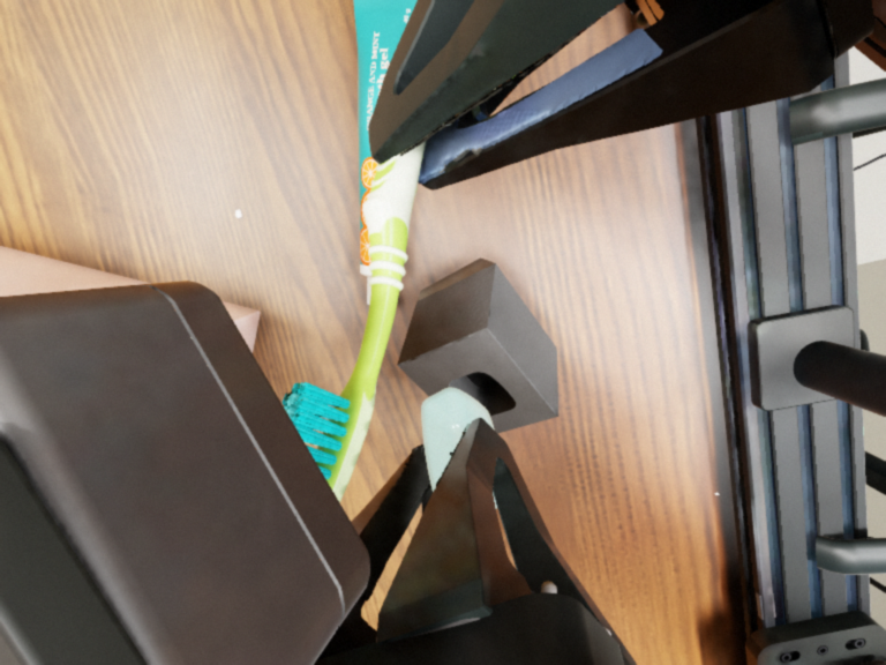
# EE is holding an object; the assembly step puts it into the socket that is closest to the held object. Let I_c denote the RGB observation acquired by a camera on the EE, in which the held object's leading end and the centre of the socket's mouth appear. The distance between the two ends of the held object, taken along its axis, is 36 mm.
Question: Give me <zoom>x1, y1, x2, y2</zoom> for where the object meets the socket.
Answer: <zoom>370, 310, 590, 530</zoom>
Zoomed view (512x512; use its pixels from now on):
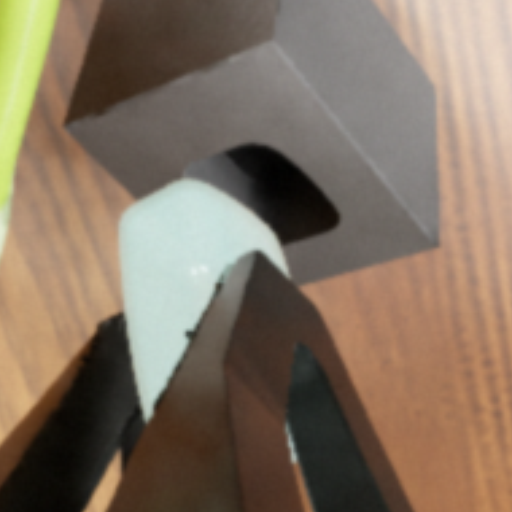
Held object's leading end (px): [193, 217]
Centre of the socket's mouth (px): [258, 199]
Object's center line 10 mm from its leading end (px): [203, 275]
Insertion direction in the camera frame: [0.16, -0.67, 0.72]
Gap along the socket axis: 12 mm
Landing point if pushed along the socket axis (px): [204, 156]
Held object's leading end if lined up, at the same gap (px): [250, 260]

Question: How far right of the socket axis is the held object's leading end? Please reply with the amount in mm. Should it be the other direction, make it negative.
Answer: -9

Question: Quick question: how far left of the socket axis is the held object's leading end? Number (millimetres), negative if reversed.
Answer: 9

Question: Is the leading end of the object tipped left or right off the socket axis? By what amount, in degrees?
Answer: 16.2° left

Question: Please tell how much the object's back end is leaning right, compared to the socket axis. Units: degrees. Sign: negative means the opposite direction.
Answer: 16.2

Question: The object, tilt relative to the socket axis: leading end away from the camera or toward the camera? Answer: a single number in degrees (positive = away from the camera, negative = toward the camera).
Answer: -1.9

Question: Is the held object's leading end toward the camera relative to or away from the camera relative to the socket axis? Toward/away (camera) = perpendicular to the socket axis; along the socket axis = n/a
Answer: Toward

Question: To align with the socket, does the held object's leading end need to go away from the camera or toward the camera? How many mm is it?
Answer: 8 mm away
